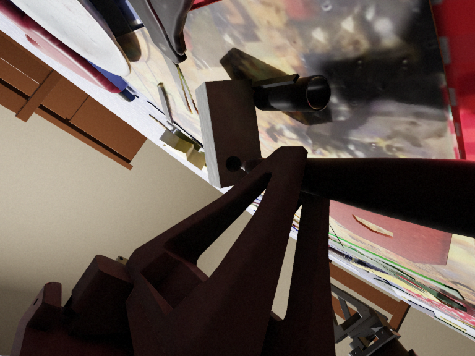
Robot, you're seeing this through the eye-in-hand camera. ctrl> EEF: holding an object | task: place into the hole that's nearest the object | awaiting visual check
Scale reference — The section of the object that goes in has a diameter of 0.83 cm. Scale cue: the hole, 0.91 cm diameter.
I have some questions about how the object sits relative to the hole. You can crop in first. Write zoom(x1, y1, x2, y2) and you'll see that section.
zoom(180, 120, 280, 220)
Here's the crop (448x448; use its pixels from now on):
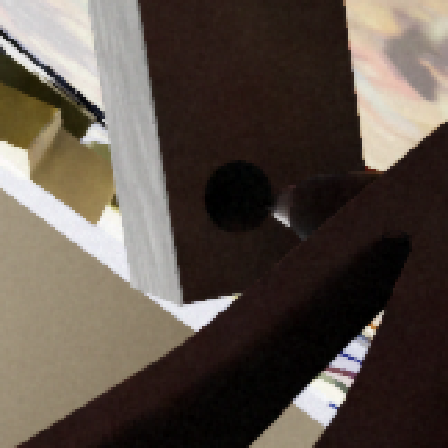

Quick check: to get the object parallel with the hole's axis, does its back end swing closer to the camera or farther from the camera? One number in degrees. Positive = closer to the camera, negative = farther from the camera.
7

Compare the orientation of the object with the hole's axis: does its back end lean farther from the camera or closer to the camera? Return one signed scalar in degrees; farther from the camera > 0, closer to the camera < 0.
7

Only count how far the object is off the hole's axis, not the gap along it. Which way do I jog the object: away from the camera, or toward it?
toward

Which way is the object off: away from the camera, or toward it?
away

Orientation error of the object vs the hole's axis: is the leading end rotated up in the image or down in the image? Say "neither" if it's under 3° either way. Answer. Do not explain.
neither
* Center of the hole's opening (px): (238, 197)
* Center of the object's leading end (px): (267, 201)
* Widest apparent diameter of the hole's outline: 73 px
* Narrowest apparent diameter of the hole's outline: 67 px
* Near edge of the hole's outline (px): (204, 193)
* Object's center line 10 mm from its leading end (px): (309, 207)
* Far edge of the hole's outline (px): (272, 201)
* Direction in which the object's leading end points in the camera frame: [-0.49, -0.11, 0.87]
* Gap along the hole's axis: 2.3 mm
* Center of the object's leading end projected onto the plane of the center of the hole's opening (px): (260, 201)
